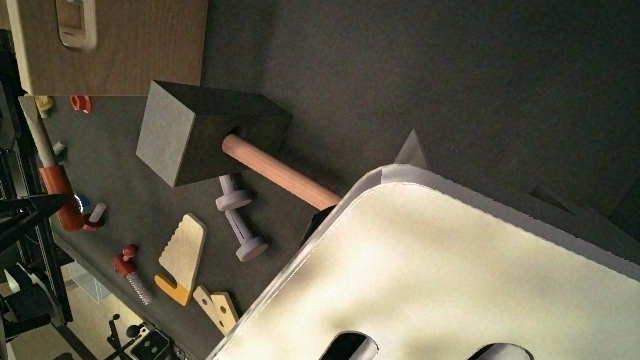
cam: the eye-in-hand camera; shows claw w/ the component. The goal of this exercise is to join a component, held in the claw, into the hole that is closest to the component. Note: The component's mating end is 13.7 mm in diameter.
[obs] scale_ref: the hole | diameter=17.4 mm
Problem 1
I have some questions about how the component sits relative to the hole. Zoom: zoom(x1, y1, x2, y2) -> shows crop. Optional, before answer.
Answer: zoom(190, 80, 310, 200)
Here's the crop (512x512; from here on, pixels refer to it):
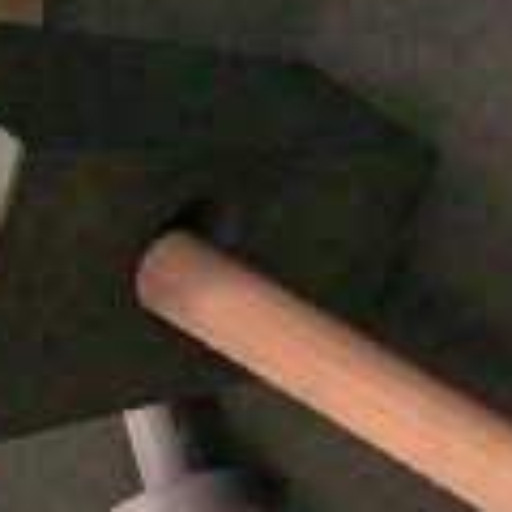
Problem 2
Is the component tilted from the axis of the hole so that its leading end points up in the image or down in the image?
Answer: Down
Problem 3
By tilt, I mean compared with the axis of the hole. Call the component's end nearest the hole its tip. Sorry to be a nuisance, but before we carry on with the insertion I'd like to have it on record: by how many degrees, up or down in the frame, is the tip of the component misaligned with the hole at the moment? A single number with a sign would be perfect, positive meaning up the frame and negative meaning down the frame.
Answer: -7°
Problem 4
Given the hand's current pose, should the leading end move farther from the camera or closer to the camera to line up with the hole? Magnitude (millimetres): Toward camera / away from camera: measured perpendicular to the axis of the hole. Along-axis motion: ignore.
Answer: 6.7 mm farther
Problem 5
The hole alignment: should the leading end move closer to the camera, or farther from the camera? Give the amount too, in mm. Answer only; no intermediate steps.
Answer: 6.7 mm farther
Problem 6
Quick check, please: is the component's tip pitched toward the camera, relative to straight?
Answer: Yes
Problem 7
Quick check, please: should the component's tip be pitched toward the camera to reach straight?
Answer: No
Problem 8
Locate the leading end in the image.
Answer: (163, 264)
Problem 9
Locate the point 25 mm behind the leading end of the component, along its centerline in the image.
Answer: (295, 342)
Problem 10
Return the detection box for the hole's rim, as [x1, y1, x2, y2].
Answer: [149, 194, 234, 288]
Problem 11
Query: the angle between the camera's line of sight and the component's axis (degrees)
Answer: 59
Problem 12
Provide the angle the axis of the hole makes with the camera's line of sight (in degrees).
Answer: 56
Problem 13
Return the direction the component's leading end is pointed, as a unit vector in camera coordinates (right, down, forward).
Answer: [-0.85, -0.49, 0.18]
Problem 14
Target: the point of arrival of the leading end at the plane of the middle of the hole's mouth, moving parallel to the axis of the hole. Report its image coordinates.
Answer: (149, 254)
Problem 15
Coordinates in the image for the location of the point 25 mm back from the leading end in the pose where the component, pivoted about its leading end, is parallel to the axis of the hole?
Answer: (279, 356)
